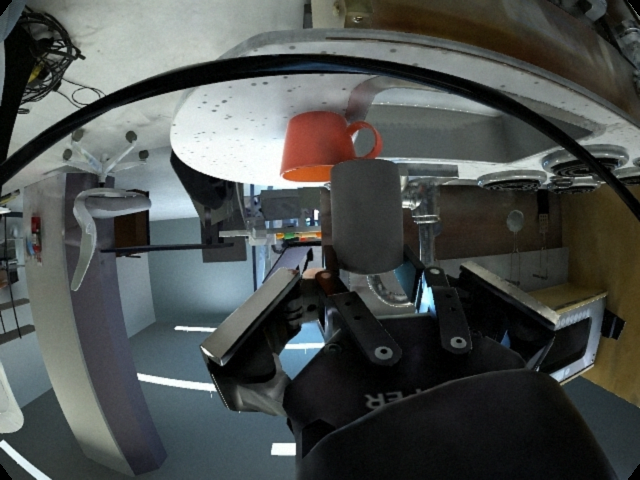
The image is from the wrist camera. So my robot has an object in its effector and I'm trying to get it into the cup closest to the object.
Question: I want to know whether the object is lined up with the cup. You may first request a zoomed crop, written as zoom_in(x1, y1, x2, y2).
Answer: zoom_in(220, 0, 540, 320)
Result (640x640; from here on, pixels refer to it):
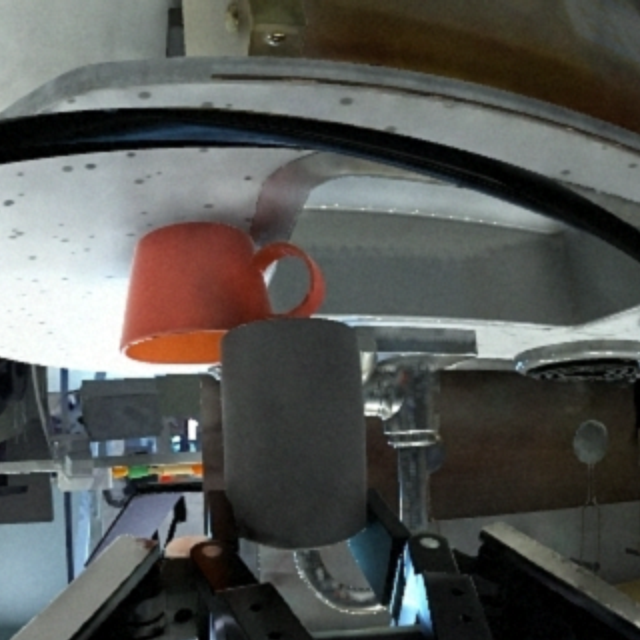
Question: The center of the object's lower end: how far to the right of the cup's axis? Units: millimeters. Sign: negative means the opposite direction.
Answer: 29.9
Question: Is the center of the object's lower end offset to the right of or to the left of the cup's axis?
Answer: Right
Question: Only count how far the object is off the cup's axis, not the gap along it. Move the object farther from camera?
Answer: Yes
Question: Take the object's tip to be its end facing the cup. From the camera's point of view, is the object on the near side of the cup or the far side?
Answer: The near side.
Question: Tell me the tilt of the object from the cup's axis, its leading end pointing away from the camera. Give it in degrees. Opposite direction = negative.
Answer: 3.4
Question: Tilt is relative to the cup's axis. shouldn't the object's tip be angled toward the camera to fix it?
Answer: yes
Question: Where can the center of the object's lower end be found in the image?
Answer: (289, 338)
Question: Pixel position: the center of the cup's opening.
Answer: (199, 350)
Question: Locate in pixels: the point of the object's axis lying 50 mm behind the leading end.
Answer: (297, 500)
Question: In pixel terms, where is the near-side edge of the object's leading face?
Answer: (294, 315)
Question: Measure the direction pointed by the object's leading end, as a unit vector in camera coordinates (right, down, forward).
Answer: [-0.03, -1.00, 0.03]
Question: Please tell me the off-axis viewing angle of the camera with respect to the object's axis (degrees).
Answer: 73.7 deg
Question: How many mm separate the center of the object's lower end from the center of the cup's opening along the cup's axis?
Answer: 3.4 mm
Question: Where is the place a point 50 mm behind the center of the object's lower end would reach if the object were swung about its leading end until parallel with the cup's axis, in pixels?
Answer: (298, 500)
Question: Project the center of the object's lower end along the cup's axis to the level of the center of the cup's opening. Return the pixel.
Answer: (288, 327)
